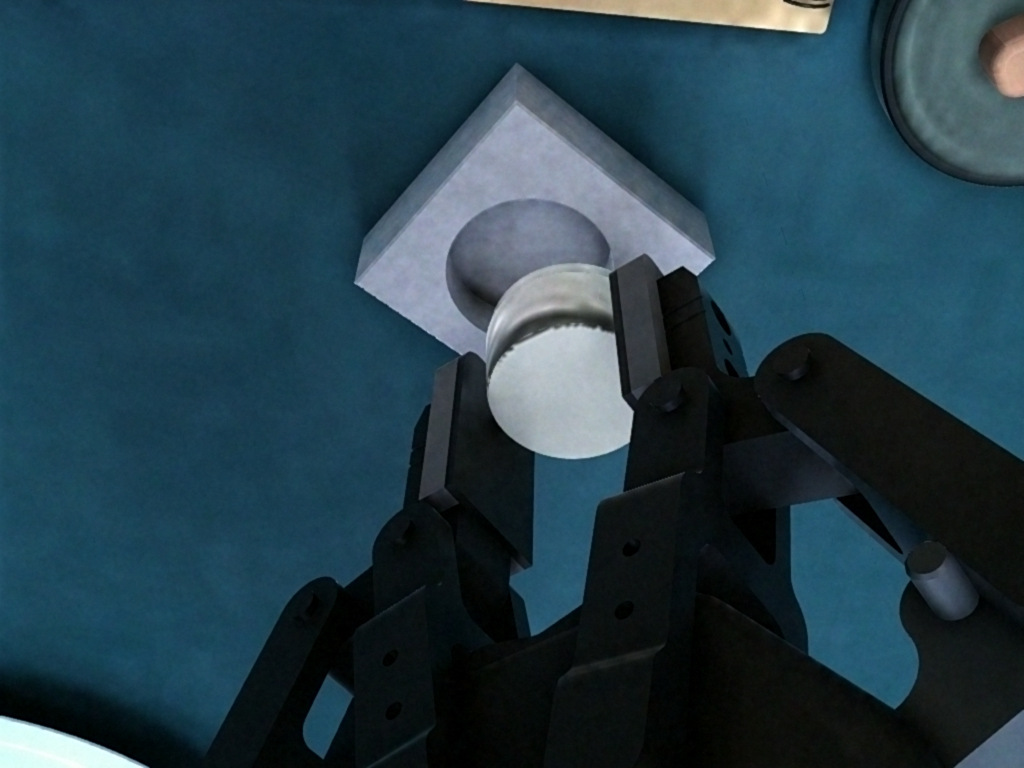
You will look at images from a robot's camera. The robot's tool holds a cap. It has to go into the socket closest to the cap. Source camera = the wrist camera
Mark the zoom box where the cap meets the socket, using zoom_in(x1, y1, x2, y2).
zoom_in(360, 0, 820, 460)
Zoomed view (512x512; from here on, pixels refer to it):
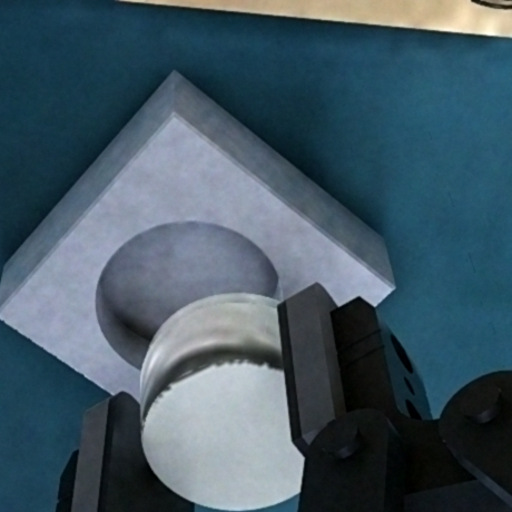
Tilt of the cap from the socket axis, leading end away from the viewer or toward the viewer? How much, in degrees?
0°
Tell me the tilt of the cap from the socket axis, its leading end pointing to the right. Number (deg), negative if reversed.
1
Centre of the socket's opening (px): [189, 304]
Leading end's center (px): [235, 369]
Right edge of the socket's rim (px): [283, 301]
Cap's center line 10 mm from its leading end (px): [237, 405]
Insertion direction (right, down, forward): [0.01, -0.60, 0.80]
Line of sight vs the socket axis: 31°
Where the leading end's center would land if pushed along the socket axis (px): [231, 303]
